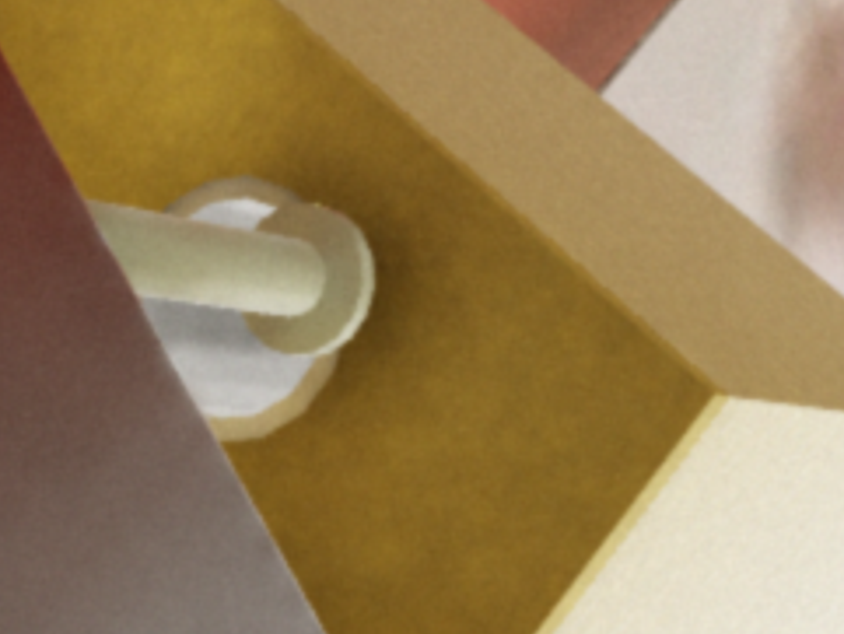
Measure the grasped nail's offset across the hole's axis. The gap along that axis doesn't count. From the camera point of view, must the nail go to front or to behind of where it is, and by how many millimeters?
To behind, 7 mm
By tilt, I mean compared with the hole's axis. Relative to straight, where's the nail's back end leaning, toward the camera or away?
It's leaning away from the camera.
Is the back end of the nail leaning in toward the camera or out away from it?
away
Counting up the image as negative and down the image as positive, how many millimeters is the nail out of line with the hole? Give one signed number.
-2 mm
